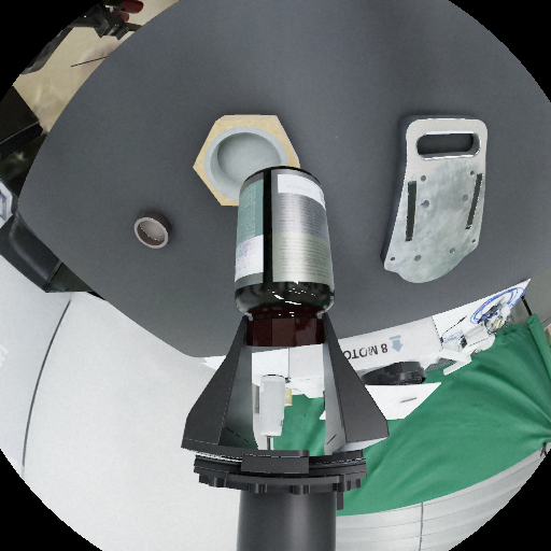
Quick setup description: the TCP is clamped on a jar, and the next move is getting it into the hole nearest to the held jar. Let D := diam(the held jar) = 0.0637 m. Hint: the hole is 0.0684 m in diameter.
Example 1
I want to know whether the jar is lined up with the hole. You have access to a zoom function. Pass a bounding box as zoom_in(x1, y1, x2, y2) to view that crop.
zoom_in(130, 100, 420, 390)
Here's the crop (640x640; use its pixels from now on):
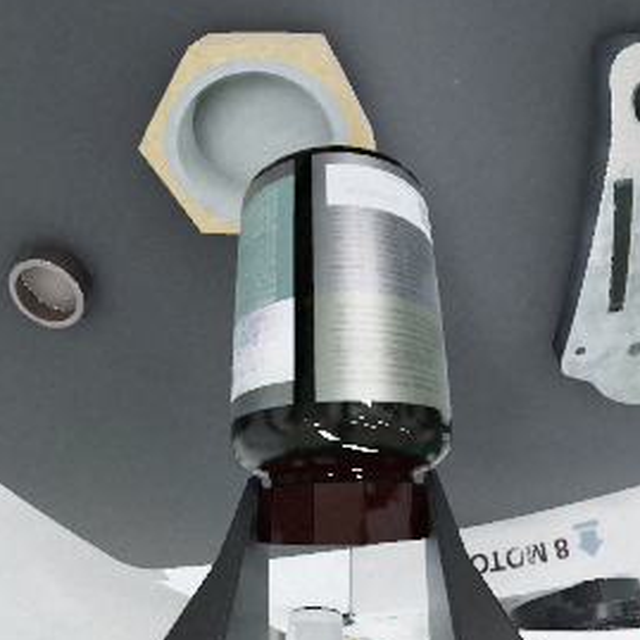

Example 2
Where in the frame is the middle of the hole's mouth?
(254, 146)

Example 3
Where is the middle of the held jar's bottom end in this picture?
(333, 199)

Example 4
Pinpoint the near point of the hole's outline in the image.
(265, 72)

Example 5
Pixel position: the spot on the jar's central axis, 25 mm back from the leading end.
(335, 259)

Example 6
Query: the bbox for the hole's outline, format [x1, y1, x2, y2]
[177, 71, 334, 214]

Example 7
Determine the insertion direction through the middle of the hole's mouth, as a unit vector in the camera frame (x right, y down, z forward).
[0.02, -0.75, 0.66]

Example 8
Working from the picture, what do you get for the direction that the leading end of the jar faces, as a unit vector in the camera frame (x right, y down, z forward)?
[-0.02, -0.96, 0.27]

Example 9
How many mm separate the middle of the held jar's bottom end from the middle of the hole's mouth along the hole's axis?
Hard to tell from this far: probably 30 to 53 mm. A closer look would settle it.

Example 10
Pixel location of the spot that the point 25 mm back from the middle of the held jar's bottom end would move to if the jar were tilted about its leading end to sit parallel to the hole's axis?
(333, 235)

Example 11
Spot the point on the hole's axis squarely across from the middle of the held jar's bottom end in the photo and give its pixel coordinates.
(238, 191)

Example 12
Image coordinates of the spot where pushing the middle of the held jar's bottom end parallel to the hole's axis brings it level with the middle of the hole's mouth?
(332, 153)

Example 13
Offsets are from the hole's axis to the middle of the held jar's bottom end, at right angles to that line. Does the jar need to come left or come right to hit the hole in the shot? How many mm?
Left, 33.6 mm

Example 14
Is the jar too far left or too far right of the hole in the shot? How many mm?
Right, 33.6 mm

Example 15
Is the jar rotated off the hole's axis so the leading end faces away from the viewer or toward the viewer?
Toward

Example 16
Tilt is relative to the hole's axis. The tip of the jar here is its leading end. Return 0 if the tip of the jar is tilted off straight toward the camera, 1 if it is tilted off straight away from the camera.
0

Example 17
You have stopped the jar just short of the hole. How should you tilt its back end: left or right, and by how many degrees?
Left, 6.5°

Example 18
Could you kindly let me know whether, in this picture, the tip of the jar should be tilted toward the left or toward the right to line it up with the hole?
The tip should be tilted toward the right.
